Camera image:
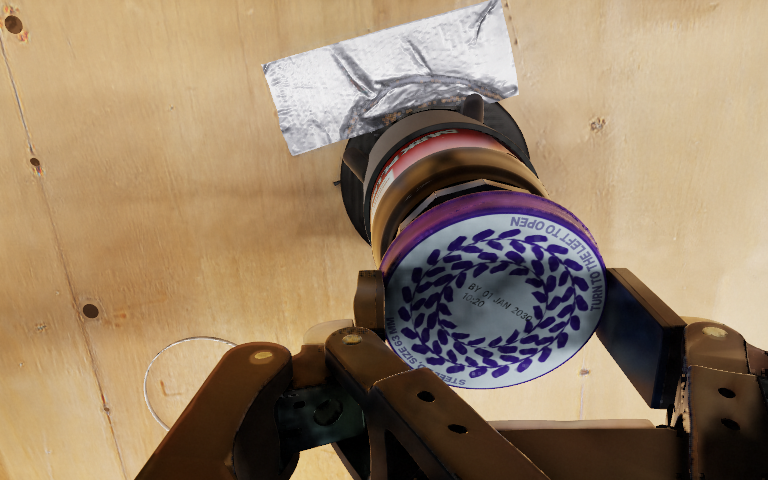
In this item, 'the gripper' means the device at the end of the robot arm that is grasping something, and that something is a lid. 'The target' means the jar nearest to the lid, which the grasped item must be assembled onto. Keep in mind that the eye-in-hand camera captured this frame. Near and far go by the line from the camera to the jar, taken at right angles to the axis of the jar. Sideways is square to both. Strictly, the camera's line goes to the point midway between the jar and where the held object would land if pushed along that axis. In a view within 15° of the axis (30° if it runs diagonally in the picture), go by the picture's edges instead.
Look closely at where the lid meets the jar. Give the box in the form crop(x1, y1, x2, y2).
crop(310, 110, 650, 450)
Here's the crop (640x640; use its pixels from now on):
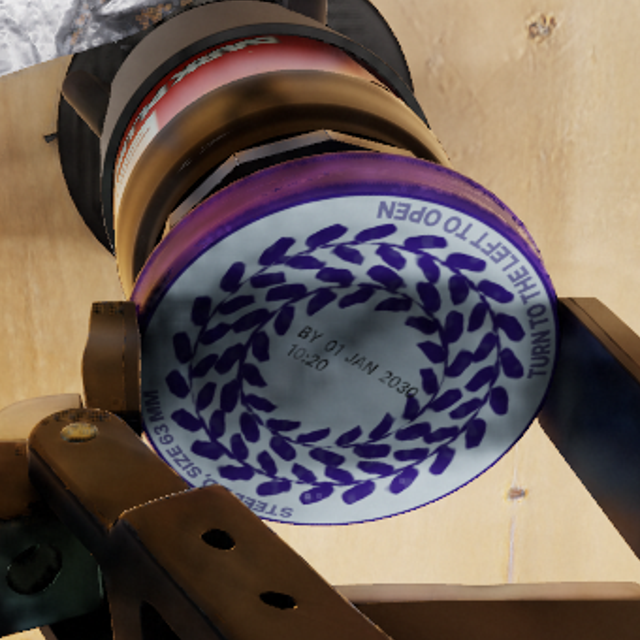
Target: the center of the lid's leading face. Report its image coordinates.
(333, 338)
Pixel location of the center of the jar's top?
(322, 310)
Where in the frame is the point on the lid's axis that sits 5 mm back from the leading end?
(339, 358)
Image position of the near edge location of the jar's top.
(252, 157)
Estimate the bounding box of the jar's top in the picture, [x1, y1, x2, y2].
[148, 141, 495, 461]
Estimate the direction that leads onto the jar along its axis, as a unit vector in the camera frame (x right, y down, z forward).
[-0.01, -0.33, 0.94]
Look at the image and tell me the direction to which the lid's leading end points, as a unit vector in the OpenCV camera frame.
[-0.02, -0.53, 0.85]
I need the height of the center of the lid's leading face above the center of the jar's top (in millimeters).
16 mm
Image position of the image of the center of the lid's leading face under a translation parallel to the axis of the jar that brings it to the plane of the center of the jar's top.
(316, 299)
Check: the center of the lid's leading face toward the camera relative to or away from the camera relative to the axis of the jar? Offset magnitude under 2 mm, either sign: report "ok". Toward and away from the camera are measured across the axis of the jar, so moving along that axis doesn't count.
toward
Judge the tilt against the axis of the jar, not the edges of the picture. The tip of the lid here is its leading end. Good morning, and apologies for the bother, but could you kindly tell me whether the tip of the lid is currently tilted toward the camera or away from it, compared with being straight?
Toward
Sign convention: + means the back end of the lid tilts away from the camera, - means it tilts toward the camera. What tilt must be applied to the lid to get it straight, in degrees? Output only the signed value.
-11.7
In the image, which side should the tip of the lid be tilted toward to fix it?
Left
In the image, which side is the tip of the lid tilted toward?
Right
